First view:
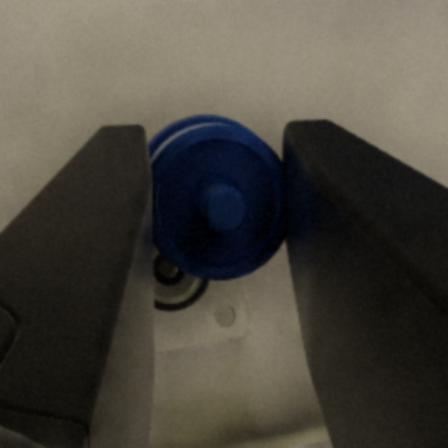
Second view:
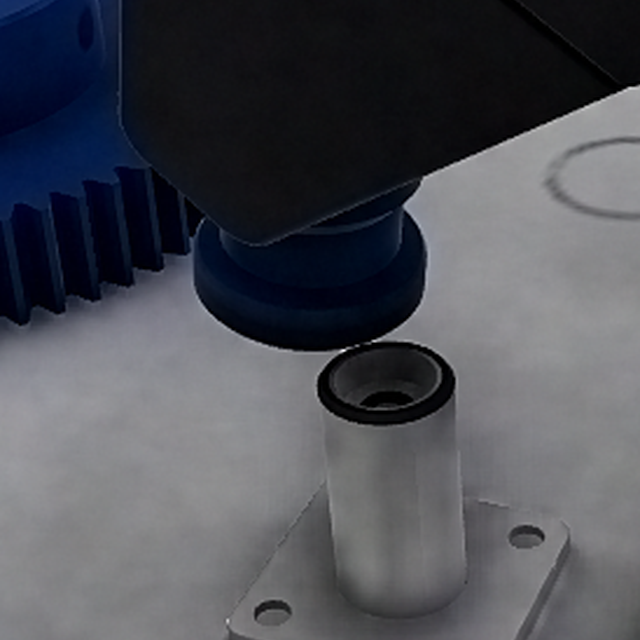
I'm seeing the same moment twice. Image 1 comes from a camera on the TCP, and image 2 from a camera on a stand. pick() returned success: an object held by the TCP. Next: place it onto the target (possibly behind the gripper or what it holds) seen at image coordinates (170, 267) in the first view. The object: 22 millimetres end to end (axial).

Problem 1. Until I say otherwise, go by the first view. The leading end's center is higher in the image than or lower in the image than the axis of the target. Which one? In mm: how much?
higher, 8 mm
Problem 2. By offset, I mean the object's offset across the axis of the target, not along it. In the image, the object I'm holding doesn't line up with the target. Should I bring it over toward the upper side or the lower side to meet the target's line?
lower
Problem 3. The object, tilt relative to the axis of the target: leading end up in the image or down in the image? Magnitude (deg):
up, 9°
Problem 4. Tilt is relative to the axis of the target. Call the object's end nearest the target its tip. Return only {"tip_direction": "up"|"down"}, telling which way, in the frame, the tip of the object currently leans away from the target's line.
{"tip_direction": "up"}
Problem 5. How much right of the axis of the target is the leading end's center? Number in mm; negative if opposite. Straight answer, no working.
3
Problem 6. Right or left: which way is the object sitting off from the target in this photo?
right
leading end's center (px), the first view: (204, 187)
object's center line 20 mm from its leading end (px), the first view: (223, 208)
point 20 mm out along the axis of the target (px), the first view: (186, 265)
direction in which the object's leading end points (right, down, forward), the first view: [-0.04, 0.14, 0.99]
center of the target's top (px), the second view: (385, 376)
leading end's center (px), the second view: (308, 282)
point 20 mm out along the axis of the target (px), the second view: (360, 79)
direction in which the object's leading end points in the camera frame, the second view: [-0.01, 0.85, 0.52]
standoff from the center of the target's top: 3 mm
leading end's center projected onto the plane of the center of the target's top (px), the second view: (312, 317)
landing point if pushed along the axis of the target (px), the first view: (202, 189)
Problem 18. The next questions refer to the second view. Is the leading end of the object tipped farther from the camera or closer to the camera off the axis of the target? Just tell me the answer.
farther
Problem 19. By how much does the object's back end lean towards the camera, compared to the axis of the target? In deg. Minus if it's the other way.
6
